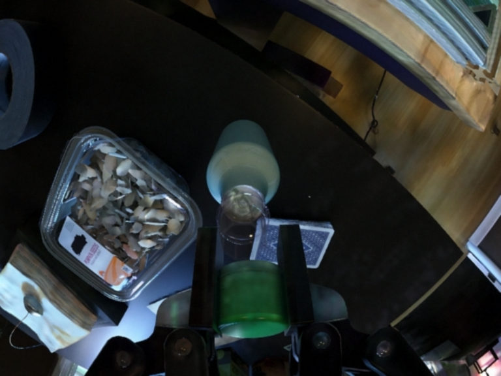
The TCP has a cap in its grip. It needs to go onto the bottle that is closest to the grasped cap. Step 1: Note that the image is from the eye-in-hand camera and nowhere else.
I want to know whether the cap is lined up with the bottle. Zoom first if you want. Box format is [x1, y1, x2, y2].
[180, 190, 340, 350]
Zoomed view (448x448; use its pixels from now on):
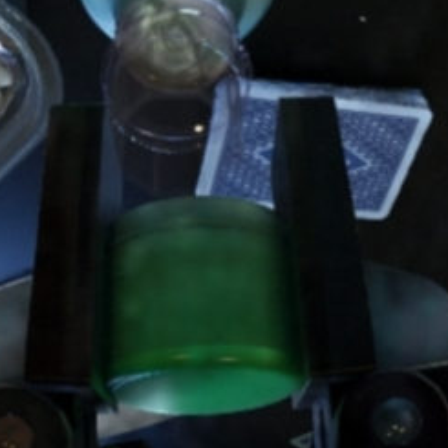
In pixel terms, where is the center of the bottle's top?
(176, 146)
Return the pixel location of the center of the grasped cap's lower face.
(198, 244)
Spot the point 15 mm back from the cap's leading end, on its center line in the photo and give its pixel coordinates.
(202, 351)
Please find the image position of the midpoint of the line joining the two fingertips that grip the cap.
(194, 137)
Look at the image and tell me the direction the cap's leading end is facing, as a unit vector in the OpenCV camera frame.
[-0.03, -0.66, 0.75]
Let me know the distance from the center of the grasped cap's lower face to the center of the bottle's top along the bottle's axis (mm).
14.7
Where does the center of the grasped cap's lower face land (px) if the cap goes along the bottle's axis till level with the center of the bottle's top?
(195, 174)
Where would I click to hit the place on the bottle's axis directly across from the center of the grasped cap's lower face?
(176, 216)
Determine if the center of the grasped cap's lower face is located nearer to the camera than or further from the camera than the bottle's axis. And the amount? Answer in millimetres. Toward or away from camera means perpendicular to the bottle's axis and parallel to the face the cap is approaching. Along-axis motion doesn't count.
5.3 mm further
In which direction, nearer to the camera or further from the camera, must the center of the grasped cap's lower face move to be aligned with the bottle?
Nearer
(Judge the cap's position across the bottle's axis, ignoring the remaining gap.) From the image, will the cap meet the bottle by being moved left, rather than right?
Yes
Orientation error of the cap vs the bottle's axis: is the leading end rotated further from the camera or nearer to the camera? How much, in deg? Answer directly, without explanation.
17 degrees nearer
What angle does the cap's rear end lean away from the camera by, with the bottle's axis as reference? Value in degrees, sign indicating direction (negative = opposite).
17
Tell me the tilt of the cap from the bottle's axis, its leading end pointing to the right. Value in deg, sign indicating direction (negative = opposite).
0
